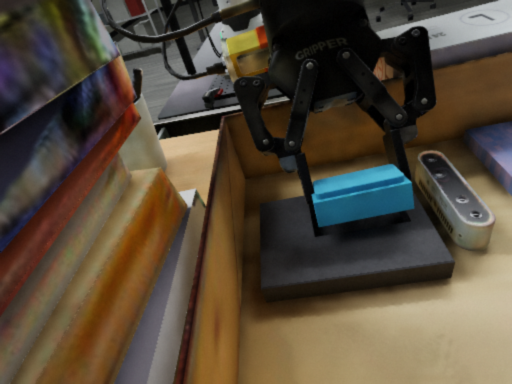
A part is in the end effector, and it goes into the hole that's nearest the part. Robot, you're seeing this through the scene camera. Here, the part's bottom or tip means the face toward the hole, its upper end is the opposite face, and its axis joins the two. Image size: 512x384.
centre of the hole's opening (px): (355, 211)
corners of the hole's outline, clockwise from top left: (308, 203), (394, 188), (411, 221), (314, 237)
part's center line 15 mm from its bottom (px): (357, 189)
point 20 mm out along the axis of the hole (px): (354, 192)
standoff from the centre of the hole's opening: 11.7 mm
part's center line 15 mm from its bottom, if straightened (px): (359, 193)
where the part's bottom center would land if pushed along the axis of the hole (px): (360, 219)
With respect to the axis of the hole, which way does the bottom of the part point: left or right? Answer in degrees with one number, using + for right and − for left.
5.6
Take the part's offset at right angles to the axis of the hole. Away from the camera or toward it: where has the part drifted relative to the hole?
Toward it
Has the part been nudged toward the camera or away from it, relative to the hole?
Toward it
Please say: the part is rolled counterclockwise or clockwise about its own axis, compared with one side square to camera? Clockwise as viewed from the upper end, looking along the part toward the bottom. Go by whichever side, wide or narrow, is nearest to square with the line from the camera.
counterclockwise
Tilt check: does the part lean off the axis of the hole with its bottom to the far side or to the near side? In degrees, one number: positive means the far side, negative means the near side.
-17.9
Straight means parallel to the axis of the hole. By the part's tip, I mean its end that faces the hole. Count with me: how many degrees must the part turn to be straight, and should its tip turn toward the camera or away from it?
17.9 degrees, away from the camera.
